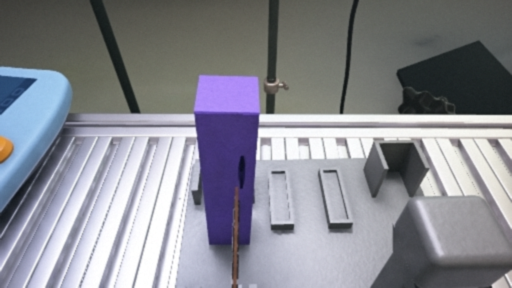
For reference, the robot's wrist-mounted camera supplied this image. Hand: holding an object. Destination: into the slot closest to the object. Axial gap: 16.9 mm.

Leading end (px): (236, 194)
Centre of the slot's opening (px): (241, 173)
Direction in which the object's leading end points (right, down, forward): [0.00, -0.92, 0.39]
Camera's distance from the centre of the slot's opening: 19.6 cm
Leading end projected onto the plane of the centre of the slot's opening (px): (237, 170)
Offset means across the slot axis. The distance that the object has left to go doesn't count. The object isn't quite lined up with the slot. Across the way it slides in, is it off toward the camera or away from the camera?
toward
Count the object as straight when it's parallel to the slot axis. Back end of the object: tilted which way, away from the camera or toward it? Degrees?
Away from the camera, 21°
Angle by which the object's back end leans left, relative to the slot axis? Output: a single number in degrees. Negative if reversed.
0
